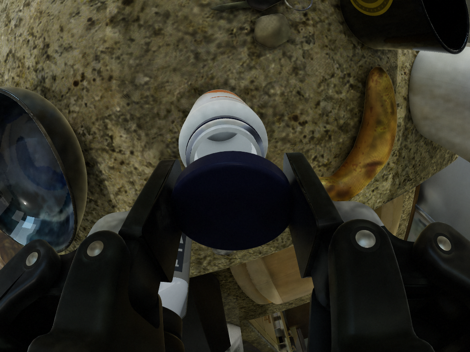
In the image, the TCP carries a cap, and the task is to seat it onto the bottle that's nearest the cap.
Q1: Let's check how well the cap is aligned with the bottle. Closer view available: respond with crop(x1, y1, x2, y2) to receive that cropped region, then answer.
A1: crop(150, 80, 330, 260)
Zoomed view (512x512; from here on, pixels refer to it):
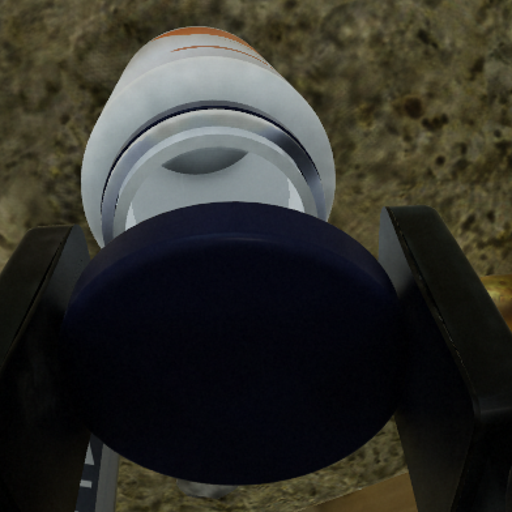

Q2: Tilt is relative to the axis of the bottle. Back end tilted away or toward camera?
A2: away

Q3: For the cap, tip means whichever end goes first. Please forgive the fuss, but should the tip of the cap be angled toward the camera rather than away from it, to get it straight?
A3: No

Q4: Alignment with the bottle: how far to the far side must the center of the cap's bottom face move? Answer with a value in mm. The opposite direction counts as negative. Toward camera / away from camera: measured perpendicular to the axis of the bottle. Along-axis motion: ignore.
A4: 0

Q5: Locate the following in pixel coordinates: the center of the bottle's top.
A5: (216, 234)

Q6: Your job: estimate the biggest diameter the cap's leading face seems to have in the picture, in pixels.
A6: 334 px

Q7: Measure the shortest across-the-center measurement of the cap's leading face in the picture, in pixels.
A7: 248 px

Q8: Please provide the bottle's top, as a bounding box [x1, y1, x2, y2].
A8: [112, 133, 318, 323]

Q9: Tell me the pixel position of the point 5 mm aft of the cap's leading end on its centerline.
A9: (234, 379)

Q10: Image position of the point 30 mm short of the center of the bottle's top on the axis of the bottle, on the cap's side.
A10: (233, 339)

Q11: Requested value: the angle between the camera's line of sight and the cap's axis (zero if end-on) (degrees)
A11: 43.6°

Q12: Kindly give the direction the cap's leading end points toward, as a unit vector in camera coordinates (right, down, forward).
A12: [-0.01, -0.60, 0.80]

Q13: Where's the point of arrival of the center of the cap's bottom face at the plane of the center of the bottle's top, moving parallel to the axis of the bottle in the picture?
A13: (216, 234)

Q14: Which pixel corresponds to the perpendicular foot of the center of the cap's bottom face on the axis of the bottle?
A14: (234, 347)
